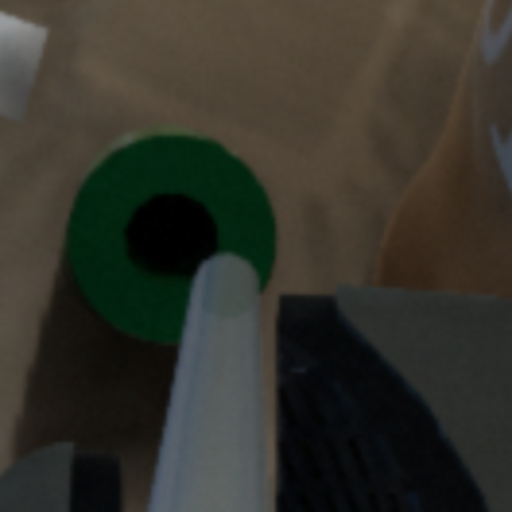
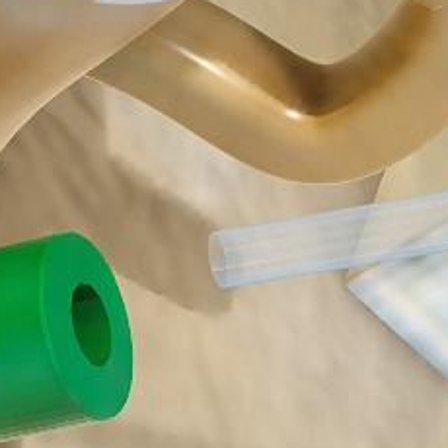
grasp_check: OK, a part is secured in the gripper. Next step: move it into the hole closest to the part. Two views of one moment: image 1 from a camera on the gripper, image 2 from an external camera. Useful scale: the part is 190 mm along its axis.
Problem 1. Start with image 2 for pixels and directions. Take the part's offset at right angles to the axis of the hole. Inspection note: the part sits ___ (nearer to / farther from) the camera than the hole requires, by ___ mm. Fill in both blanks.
Farther from, 6 mm
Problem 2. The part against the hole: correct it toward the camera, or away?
toward the camera
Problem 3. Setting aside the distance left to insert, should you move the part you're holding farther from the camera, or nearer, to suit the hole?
Nearer
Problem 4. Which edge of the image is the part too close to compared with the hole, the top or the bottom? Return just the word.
top
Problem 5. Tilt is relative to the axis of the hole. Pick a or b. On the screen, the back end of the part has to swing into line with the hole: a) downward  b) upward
b
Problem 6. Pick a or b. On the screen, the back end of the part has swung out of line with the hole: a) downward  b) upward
a
